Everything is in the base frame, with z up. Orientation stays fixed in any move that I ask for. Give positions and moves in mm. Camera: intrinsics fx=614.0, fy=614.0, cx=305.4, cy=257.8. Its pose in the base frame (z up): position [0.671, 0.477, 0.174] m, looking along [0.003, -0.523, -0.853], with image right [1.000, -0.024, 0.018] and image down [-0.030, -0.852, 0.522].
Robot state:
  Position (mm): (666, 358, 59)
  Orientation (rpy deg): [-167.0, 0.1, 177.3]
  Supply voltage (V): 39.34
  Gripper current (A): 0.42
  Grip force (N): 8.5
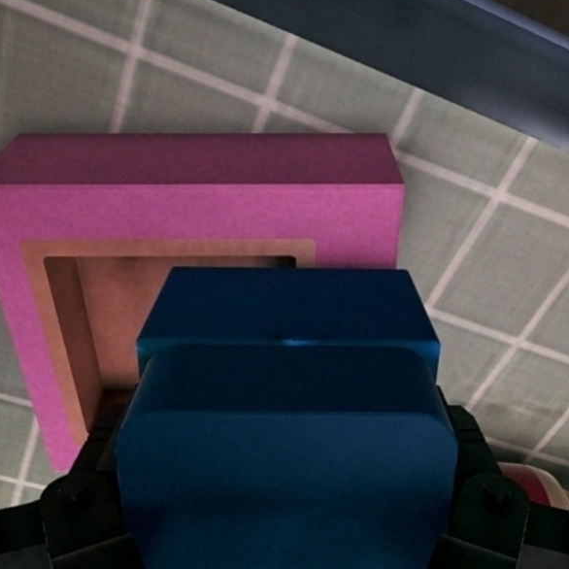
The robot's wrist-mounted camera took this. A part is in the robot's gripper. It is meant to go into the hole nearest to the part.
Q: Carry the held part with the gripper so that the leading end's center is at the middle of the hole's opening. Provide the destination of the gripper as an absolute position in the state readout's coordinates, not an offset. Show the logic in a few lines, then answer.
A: Now at (666, 358, 59)
Move by (-31, 2, -6)
x: 666 - 31 = 635
y: 358 + 2 = 360
z: 59 - 6 = 53
Final answer: (635, 360, 53)
